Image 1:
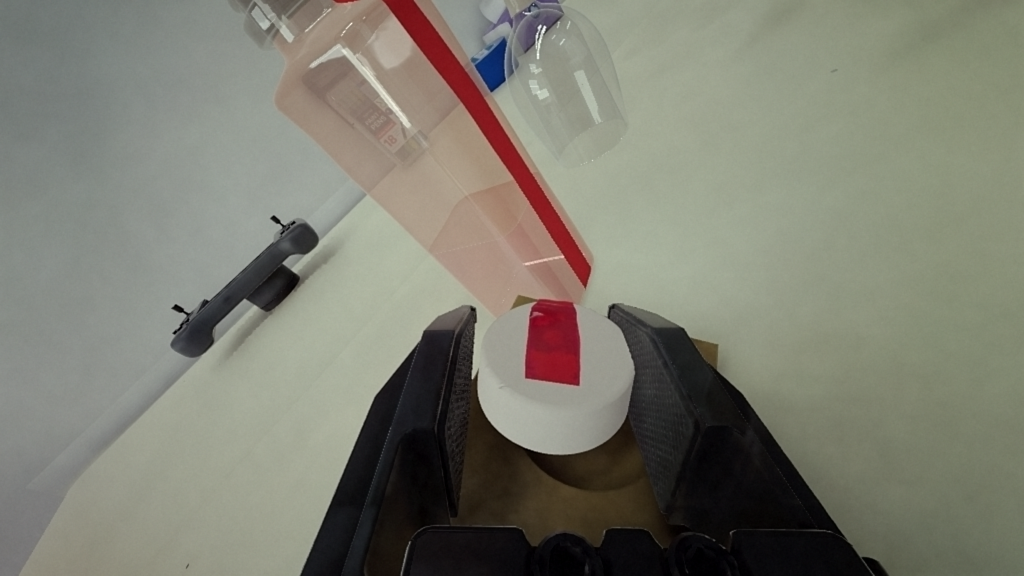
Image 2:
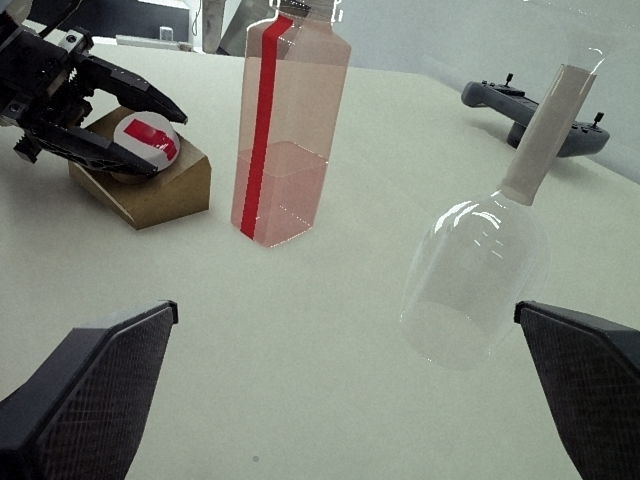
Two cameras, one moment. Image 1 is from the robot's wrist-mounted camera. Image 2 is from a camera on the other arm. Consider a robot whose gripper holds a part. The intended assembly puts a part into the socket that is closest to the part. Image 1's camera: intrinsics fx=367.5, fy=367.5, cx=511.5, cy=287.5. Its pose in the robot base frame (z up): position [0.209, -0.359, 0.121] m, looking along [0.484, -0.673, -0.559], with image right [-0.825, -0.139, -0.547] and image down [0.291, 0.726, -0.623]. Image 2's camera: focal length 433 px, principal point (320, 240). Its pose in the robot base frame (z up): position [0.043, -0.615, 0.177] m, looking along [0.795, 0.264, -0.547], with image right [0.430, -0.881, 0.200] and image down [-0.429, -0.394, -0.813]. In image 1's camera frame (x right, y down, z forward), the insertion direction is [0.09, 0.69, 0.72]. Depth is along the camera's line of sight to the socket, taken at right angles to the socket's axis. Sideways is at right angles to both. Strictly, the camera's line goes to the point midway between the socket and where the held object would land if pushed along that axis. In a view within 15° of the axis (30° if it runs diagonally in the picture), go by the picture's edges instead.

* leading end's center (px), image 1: (552, 384)
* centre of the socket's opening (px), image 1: (588, 405)
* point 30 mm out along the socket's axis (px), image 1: (597, 340)
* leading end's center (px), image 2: (149, 147)
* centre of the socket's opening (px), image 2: (139, 159)
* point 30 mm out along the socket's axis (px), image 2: (120, 127)
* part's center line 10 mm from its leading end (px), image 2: (145, 138)
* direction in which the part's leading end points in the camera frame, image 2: [-0.11, 0.36, 0.92]
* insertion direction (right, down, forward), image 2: [0.03, 0.51, 0.86]
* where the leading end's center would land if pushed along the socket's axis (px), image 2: (151, 151)
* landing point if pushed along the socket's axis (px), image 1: (552, 392)
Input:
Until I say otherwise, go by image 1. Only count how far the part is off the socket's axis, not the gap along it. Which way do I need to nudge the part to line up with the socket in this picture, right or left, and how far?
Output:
Right, 10 mm
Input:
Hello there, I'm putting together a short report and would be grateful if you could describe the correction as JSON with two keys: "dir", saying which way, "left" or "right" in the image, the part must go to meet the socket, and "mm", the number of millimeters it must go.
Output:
{"dir": "right", "mm": 10}
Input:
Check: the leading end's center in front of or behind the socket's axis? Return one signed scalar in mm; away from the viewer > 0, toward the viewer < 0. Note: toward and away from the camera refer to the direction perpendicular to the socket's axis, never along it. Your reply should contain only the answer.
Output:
3
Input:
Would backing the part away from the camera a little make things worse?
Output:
Yes
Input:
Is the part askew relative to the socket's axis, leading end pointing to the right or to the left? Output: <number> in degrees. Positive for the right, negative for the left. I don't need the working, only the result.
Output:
-4
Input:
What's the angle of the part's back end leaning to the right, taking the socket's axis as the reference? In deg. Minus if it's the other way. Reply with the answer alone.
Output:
4
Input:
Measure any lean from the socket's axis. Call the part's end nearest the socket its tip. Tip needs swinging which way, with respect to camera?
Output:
Away from the camera.
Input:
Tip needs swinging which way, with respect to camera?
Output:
Away from the camera.
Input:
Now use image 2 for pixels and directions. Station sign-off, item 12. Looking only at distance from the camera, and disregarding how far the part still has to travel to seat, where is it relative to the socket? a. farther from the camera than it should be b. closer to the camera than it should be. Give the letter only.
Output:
a
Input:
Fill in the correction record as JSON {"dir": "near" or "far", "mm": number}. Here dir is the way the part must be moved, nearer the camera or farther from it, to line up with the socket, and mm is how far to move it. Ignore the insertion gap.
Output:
{"dir": "near", "mm": 2}
